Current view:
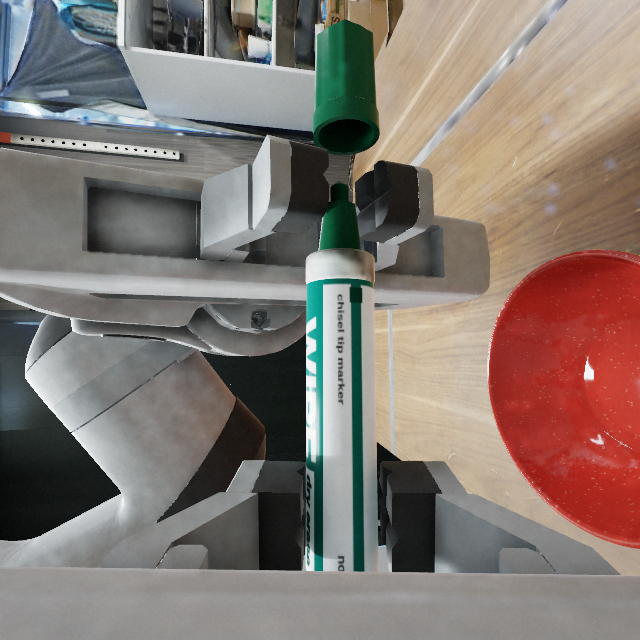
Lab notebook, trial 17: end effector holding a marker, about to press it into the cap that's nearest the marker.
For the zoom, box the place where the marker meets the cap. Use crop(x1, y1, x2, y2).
crop(200, 60, 440, 300)
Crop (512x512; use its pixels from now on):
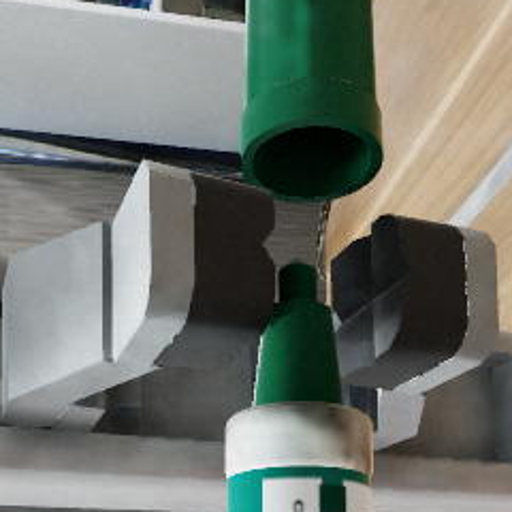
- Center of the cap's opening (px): (311, 164)
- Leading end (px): (297, 256)
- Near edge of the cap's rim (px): (311, 125)
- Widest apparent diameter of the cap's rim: 121 px
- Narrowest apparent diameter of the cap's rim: 71 px
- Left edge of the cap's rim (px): (251, 167)
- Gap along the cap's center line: 13.4 mm
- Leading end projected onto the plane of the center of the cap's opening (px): (295, 149)
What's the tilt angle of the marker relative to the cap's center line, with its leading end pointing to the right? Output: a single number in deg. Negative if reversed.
0.8
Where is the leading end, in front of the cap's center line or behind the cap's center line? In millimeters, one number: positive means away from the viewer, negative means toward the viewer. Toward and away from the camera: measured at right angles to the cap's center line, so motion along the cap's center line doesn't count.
-3.3
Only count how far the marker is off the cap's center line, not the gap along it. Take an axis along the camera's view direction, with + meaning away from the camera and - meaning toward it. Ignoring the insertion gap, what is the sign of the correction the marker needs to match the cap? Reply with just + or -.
+
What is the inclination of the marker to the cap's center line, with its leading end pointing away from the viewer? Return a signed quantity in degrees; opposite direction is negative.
0.6
